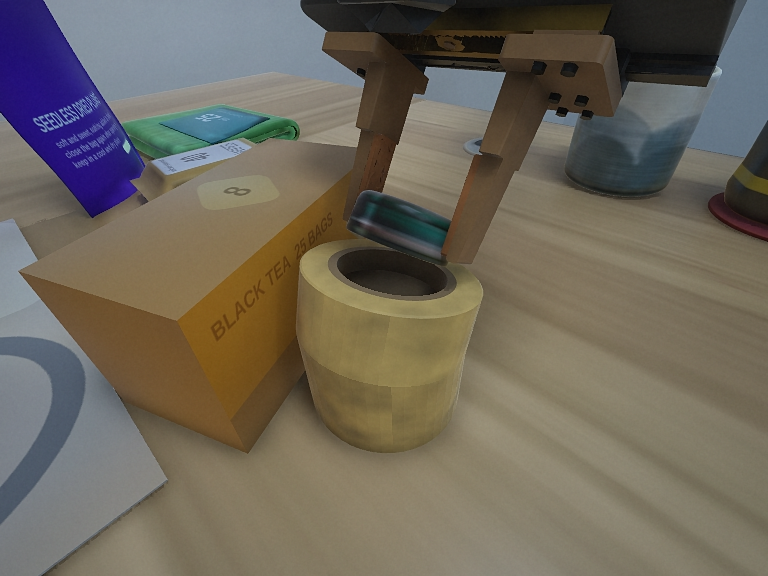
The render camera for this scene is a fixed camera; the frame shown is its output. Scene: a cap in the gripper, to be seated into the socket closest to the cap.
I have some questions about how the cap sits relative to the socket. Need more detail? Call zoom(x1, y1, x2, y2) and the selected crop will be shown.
zoom(290, 160, 480, 350)
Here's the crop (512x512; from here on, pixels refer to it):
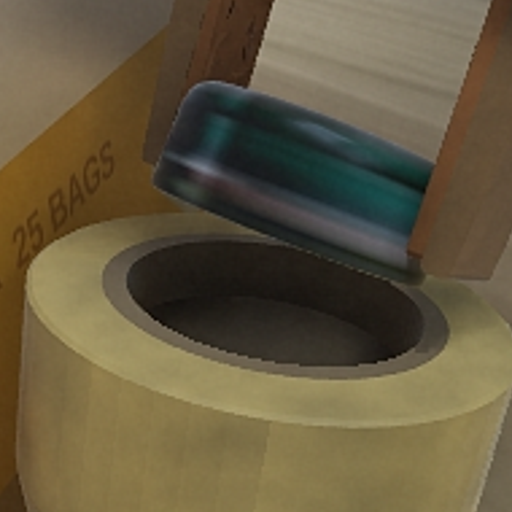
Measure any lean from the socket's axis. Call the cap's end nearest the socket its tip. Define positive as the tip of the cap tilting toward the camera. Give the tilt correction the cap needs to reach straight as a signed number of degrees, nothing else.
-17
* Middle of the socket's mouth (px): (276, 295)
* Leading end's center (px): (285, 236)
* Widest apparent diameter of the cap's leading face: 292 px
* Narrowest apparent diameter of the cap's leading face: 12 px
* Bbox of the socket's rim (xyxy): [126, 240, 425, 366]
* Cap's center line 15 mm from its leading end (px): (324, 136)
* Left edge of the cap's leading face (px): (150, 184)
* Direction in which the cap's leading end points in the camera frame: [-0.36, 0.92, 0.15]
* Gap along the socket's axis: 9 mm
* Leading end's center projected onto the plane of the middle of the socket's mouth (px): (275, 293)
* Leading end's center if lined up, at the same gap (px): (287, 238)
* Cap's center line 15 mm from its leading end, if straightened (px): (304, 133)
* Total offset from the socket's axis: 1 mm
